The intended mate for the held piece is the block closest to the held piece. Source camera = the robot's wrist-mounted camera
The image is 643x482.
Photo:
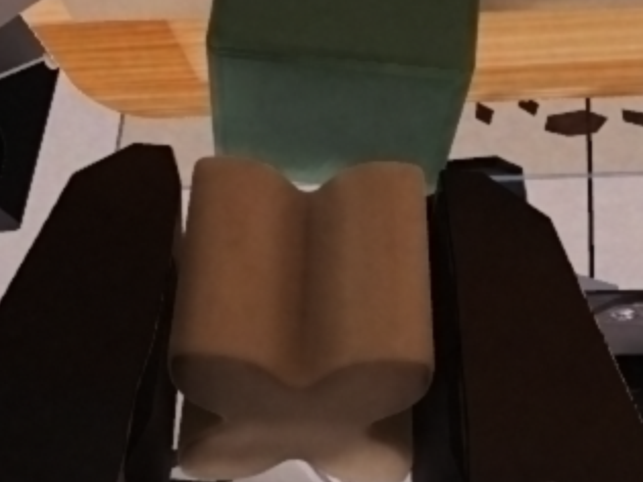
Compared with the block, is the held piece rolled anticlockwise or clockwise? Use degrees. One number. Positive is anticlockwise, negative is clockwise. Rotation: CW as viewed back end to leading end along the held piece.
1
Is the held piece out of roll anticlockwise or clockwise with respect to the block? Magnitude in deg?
1 degree anticlockwise
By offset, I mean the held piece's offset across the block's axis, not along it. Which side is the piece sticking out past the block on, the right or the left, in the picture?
left
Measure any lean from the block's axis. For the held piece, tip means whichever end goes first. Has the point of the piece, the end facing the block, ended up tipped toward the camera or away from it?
Away from it
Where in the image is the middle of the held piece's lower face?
[305, 230]
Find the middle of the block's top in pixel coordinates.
[330, 132]
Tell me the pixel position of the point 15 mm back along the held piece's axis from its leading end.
[301, 341]
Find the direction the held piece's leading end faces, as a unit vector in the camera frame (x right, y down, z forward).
[0.01, -0.76, 0.65]
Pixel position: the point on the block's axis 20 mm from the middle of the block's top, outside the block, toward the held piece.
[313, 288]
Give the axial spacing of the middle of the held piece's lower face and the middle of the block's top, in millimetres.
13.2
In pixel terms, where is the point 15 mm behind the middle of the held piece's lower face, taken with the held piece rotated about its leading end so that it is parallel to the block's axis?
[291, 356]
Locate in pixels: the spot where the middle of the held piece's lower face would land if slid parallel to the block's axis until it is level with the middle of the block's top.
[317, 130]
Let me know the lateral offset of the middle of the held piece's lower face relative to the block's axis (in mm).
1.6
